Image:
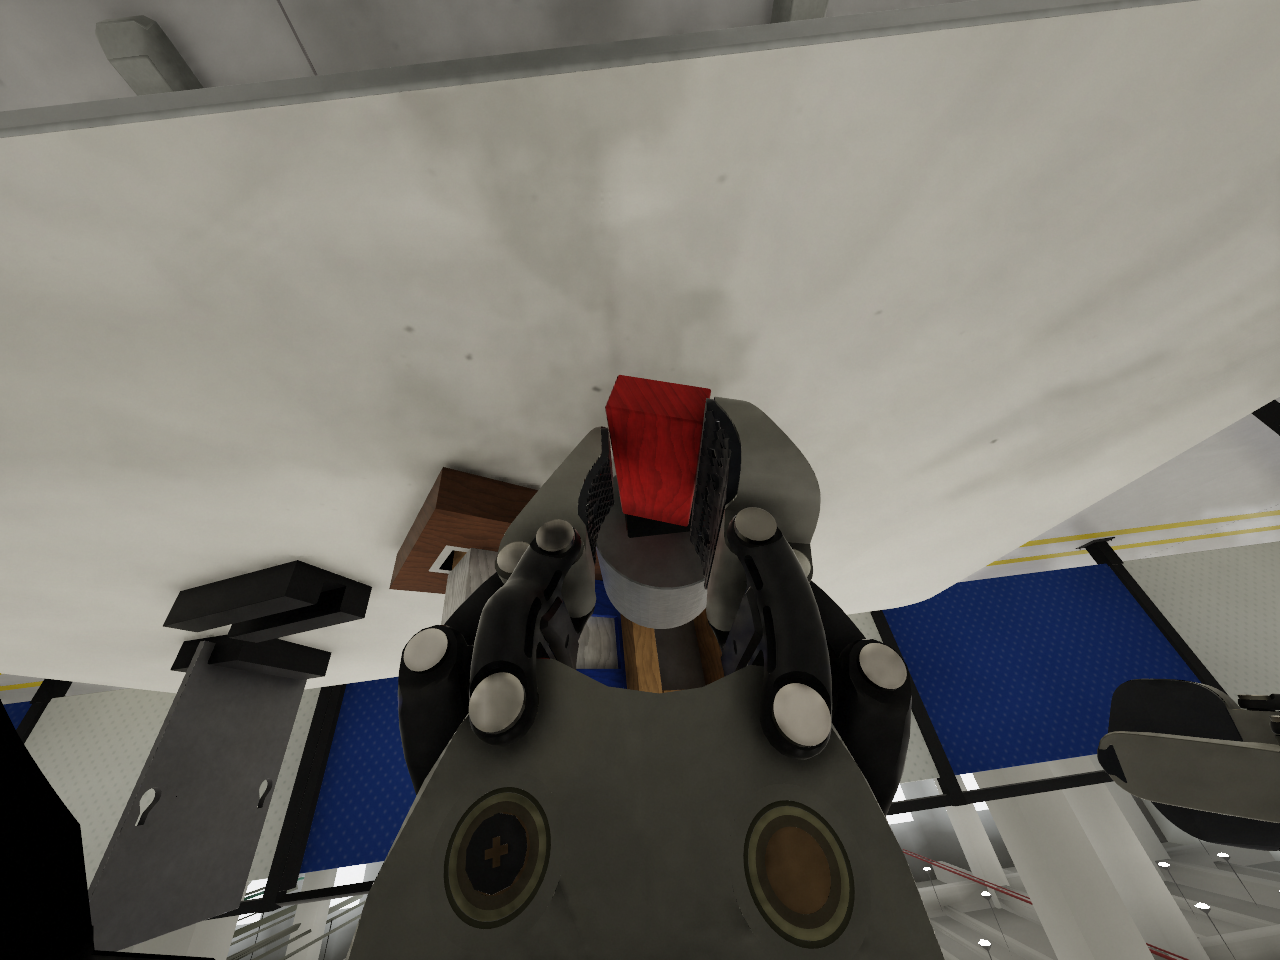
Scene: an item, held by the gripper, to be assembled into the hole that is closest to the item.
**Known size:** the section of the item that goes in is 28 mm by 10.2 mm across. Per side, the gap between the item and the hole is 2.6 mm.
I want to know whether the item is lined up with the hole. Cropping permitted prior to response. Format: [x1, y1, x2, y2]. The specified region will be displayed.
[540, 370, 770, 600]
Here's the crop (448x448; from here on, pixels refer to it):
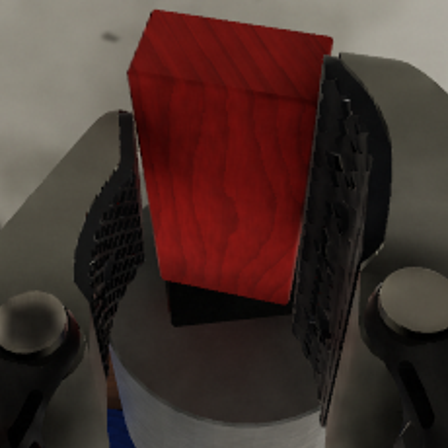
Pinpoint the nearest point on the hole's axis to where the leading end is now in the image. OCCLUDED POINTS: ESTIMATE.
(243, 282)
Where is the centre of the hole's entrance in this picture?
(242, 287)
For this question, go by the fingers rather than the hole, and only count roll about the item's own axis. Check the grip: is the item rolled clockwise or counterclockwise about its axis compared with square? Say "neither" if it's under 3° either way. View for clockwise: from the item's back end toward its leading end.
clockwise
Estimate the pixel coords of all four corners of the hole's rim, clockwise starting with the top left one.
(163, 264), (311, 248), (325, 310), (170, 327)
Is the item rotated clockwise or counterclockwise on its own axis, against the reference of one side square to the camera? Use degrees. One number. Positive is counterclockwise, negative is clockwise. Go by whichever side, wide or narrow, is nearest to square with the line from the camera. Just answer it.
-11
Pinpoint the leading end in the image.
(225, 283)
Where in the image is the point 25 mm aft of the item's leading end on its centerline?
(227, 218)
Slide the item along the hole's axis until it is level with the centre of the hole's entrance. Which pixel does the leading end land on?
(225, 287)
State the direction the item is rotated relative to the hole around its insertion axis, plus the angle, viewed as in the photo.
clockwise, 21°
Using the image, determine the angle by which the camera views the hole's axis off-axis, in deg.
29
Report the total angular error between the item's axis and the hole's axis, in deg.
1
